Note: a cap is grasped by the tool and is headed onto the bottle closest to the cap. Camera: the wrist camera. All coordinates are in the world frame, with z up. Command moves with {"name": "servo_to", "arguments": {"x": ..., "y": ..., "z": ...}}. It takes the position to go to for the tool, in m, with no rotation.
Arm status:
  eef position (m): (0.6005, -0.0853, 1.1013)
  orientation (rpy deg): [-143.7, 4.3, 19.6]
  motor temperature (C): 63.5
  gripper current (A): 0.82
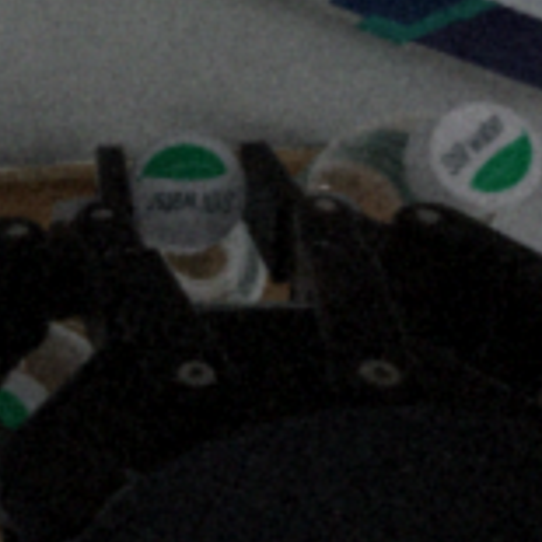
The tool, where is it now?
(0.6005, -0.0853, 1.1013)
